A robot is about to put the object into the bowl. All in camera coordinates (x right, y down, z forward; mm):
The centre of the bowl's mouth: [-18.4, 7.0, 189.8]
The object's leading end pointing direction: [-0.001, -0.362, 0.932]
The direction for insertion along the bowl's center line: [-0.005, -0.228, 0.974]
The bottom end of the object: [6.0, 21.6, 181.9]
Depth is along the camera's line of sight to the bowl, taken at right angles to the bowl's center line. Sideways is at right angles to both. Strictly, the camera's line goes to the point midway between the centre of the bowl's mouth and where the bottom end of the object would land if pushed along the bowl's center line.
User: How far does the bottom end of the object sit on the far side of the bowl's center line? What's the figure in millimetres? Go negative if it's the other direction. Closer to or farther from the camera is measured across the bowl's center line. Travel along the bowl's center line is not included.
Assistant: 10

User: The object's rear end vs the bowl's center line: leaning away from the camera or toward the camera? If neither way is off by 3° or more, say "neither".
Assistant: away

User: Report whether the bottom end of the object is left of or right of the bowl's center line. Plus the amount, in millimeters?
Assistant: right, 25 mm
